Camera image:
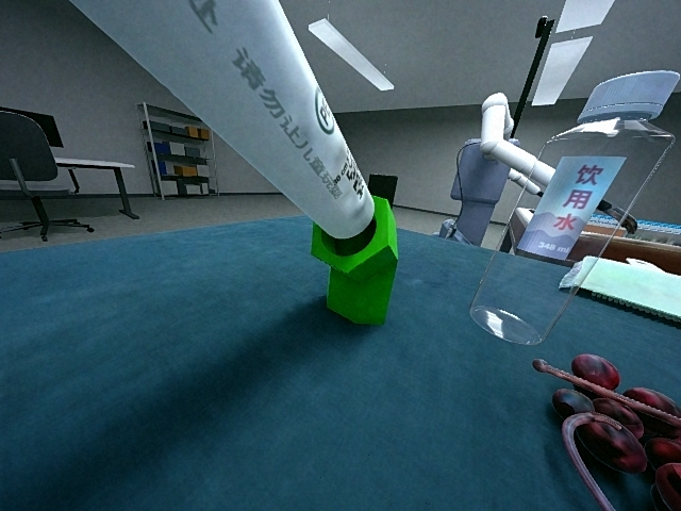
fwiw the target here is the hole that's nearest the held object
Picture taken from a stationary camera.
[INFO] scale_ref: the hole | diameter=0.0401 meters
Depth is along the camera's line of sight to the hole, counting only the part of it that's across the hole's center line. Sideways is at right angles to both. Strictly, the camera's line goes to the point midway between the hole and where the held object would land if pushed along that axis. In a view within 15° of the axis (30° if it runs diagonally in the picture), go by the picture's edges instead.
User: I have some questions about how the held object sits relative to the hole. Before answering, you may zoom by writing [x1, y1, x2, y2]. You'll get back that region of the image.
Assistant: [90, 0, 500, 410]
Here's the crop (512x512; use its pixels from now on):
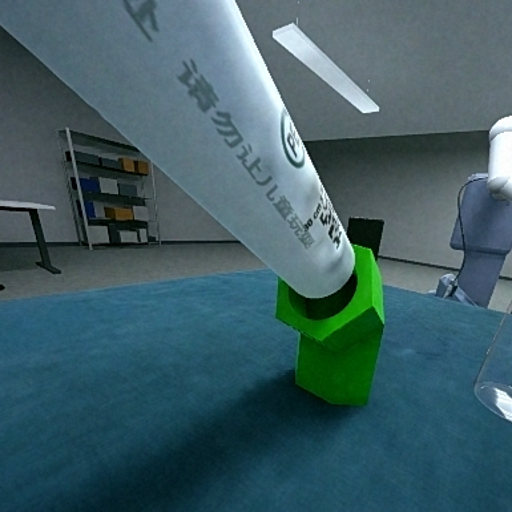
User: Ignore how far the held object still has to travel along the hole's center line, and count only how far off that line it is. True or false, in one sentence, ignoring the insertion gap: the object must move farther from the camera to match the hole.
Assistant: False, it must not move farther from the camera.
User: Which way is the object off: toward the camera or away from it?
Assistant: Away from the camera, 8.7 mm.
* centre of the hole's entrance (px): (320, 284)
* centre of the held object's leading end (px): (320, 266)
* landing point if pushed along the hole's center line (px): (321, 267)
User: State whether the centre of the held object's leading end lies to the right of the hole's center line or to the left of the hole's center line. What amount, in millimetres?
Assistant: right, 6.2 mm
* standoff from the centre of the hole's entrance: 0.7 mm
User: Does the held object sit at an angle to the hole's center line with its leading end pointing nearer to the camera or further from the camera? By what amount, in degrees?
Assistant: nearer, 1 degree
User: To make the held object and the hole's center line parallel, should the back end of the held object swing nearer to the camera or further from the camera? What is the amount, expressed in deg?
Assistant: nearer, 1 degree
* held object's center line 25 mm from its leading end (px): (301, 240)
